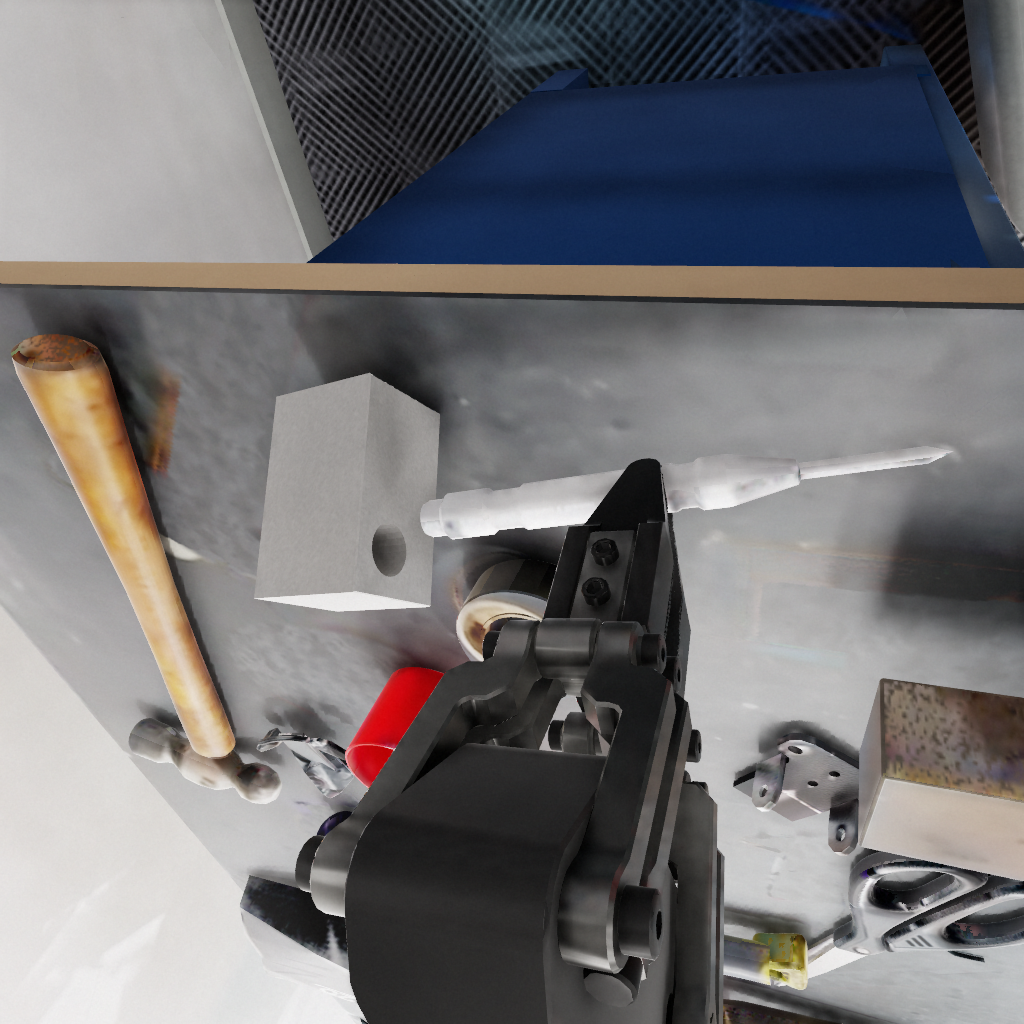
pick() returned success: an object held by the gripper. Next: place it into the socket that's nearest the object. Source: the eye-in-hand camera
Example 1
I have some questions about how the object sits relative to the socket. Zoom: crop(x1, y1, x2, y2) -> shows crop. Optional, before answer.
crop(300, 410, 580, 690)
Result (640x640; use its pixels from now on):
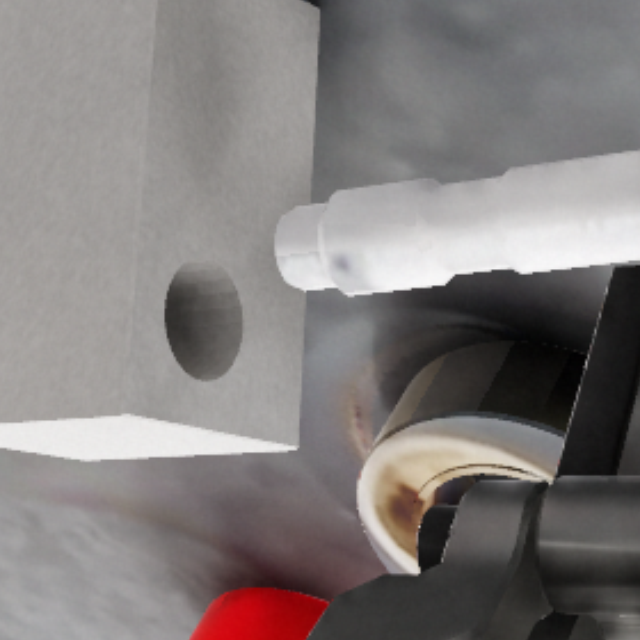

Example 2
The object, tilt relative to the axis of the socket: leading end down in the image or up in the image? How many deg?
0.6 degrees down

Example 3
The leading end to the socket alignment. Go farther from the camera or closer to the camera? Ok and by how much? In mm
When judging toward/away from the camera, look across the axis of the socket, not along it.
3.0 mm closer

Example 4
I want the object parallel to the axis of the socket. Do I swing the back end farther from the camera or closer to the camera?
closer

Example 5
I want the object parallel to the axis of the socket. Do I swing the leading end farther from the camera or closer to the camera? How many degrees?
9.9 degrees farther

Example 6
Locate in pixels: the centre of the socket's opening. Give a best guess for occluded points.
(205, 319)

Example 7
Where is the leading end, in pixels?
(288, 250)

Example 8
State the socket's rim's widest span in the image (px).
125

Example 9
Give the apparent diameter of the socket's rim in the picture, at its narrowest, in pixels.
78

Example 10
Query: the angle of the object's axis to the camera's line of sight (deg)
64.0

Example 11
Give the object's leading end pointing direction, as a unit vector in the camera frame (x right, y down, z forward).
[-0.94, 0.12, 0.33]

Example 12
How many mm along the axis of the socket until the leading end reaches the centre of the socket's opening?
11.4 mm

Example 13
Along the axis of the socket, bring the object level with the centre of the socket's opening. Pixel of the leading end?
(214, 259)
